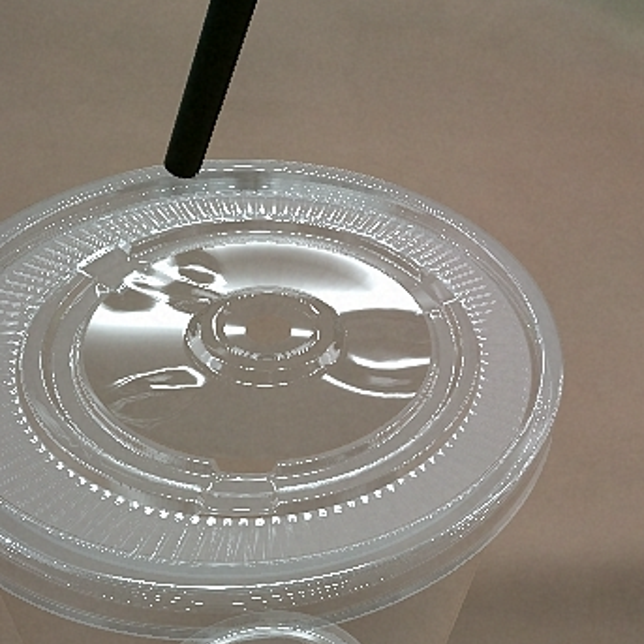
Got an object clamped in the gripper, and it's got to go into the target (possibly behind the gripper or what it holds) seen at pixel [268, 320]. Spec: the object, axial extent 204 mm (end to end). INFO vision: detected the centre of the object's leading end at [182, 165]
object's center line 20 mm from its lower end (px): [207, 85]
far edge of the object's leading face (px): [183, 152]
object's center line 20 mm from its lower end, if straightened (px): [177, 58]
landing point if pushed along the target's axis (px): [185, 227]
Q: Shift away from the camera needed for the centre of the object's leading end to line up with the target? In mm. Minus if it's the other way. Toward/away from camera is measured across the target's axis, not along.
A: -25.5
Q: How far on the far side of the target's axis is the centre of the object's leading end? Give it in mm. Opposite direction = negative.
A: 25.5
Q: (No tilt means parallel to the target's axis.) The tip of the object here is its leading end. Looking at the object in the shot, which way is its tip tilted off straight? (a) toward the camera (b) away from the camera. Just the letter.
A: b
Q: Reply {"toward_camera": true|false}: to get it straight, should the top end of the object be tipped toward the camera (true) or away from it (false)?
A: {"toward_camera": false}
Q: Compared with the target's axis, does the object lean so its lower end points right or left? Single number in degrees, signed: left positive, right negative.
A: 12
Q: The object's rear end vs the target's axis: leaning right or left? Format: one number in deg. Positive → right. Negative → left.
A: 12
